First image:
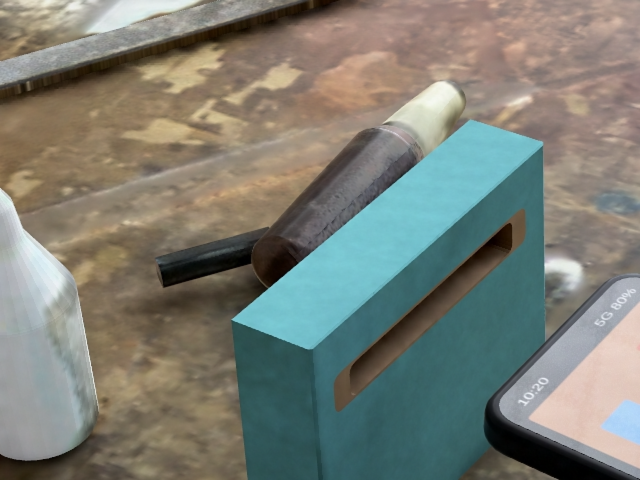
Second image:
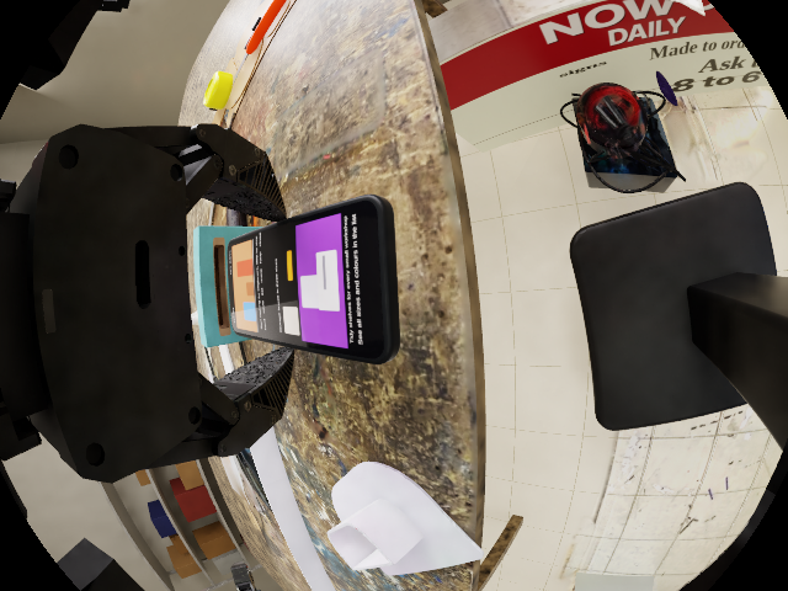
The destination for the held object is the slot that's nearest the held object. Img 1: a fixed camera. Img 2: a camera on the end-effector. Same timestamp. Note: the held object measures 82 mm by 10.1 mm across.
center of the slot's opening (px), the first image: (434, 305)
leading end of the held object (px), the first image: (547, 348)
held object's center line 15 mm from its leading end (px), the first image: (595, 368)
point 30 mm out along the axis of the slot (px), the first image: (525, 338)
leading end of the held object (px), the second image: (232, 287)
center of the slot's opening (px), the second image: (220, 286)
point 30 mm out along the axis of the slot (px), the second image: (230, 286)
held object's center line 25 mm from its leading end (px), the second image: (244, 286)
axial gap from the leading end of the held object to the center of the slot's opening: 0.037 m
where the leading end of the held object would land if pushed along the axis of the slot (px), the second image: (220, 287)
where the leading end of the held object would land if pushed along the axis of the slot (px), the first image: (433, 306)
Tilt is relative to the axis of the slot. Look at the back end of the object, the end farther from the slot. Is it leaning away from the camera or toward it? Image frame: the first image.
Away
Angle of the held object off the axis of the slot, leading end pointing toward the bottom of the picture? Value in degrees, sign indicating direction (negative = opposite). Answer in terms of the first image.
-3
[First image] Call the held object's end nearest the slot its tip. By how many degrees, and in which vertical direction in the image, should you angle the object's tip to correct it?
3° down
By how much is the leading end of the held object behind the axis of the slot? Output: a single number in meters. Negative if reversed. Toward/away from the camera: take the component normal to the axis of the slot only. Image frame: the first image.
0.000
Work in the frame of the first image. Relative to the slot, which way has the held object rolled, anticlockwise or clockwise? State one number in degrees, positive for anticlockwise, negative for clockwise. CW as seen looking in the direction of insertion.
-1
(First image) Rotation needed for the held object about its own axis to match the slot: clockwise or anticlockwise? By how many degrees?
1° anticlockwise
